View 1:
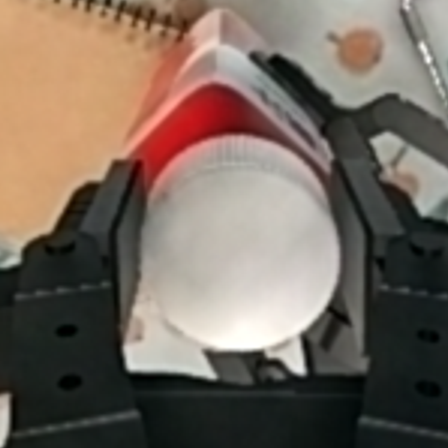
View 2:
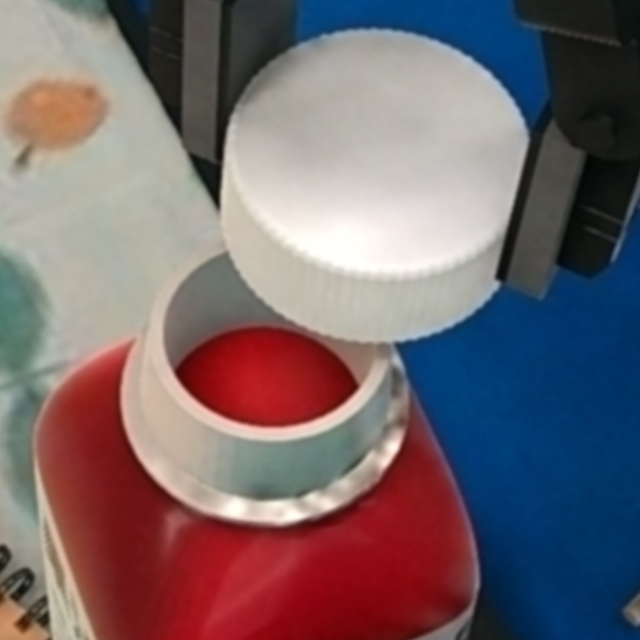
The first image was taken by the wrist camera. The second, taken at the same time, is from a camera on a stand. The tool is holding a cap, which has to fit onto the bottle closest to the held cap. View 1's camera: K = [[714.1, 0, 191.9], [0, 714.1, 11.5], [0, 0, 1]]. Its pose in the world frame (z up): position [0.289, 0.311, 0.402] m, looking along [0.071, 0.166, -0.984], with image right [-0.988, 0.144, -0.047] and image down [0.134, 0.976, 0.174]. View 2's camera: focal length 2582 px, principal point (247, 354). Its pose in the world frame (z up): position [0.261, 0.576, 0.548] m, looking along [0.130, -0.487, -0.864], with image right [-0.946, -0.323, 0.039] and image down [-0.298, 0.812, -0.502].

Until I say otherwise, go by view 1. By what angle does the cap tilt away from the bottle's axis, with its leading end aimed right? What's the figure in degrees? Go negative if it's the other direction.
0
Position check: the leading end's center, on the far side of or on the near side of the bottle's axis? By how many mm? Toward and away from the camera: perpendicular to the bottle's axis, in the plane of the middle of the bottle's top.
Near side, 19.5 mm
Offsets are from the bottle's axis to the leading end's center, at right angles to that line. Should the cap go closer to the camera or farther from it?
Farther
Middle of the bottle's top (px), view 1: (215, 287)
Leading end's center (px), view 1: (237, 223)
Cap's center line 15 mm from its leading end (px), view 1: (238, 256)
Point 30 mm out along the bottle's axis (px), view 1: (212, 373)
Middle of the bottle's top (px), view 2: (270, 333)
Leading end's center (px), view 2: (369, 216)
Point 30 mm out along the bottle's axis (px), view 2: (281, 211)
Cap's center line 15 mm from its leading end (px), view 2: (379, 152)
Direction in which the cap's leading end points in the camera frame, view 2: [-0.04, 0.52, 0.85]
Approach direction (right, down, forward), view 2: [-0.04, 0.50, 0.86]
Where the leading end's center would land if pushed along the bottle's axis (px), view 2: (366, 241)
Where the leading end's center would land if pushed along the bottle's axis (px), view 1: (237, 210)
